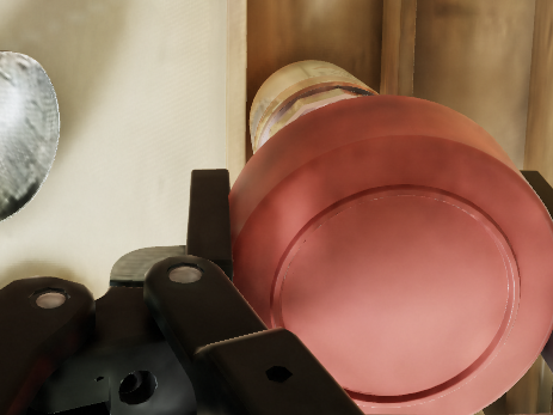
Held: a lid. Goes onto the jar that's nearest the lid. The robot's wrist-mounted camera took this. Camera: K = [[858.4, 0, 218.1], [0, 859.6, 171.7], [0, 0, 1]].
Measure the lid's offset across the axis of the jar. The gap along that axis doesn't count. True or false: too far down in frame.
False
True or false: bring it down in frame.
True
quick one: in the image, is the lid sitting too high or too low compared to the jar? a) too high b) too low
a
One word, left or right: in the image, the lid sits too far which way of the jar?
left
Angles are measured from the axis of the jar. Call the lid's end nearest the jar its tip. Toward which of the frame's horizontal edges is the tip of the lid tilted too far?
Toward the top edge
